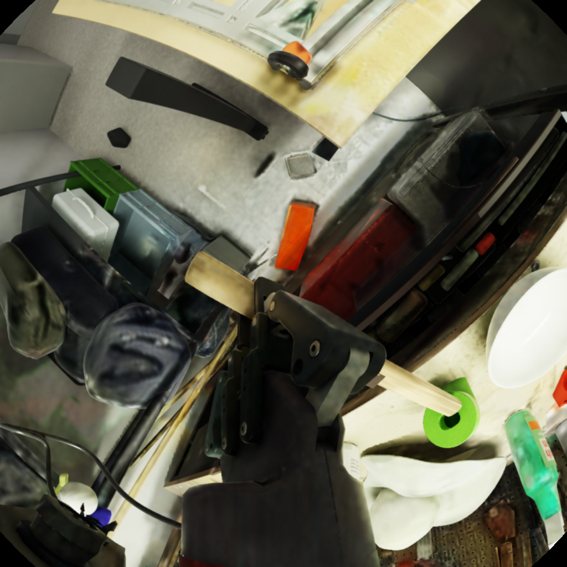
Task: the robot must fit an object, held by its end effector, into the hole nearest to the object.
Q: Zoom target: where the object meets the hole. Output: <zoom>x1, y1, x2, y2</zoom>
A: <zoom>410, 360, 510, 460</zoom>
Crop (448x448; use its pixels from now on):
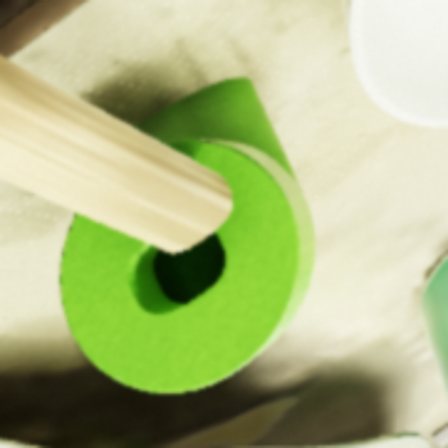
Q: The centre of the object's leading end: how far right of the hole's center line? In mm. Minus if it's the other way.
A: +7.8
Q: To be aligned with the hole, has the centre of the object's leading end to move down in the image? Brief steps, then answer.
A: Leading end at [194, 213], hole at [176, 267]
Gap along the axis ≈ 5.3 mm
Pushed straight in, it lands at [199, 212]
Its miss has a component of 47.7 px up in the image
Scale that way ≈ 3.91 px/mm
Offset = 47.7 / 3.91 = 12.2 mm
Final answer: Yes
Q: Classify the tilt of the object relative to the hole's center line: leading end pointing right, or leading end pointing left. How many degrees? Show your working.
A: Leading end at [194, 213]
50 mm back along its center line: [81, 158]
If it were straight, that would be at [139, 223]
The difference has a component of 55.5 px left
At about 4.46 px/mm, that's 55.5 / 4.46 = 12.4 mm
Its tail end leans asin(12.4 / 50) = 14° that way, so its leading end points right
Final answer: Right, 14°
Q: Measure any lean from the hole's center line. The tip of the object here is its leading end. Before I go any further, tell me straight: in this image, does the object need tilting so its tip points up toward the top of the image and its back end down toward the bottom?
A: Yes
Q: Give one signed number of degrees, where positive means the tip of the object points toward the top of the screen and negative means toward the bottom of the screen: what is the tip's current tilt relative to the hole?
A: -20
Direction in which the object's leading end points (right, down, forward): [0.85, 0.51, 0.15]
